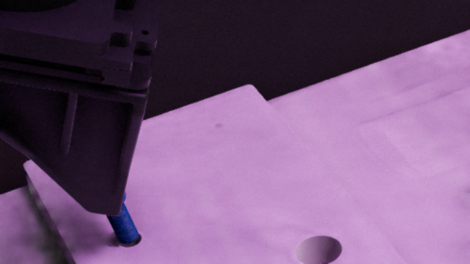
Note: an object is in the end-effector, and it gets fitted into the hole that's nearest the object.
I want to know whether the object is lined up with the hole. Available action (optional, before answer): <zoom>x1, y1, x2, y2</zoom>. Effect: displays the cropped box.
<zoom>80, 164, 180, 264</zoom>
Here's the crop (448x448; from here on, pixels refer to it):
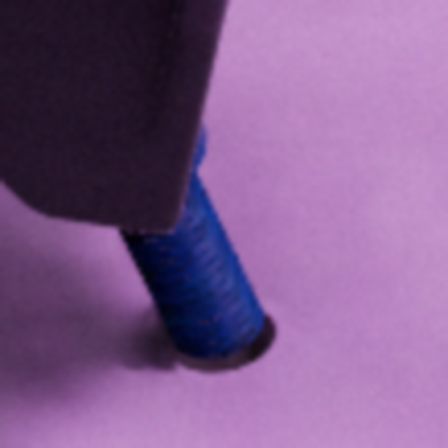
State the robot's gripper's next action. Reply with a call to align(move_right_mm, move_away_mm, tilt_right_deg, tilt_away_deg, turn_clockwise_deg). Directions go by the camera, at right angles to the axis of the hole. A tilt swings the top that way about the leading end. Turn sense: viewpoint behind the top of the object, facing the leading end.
align(0.2, -0.2, 10, 3, 0)
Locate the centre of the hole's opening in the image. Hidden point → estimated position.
(223, 338)
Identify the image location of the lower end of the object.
(219, 328)
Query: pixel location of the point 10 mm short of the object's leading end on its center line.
(179, 247)
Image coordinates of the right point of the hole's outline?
(274, 325)
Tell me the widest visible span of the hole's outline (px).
104
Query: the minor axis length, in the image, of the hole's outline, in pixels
63
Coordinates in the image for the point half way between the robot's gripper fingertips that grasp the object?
(105, 162)
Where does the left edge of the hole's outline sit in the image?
(172, 350)
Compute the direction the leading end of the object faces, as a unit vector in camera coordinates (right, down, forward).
[0.29, 0.74, 0.61]
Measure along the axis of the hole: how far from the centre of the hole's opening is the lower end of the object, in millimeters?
0.9 mm
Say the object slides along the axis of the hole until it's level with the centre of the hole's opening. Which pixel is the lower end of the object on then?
(221, 337)
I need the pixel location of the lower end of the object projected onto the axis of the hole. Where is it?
(221, 329)
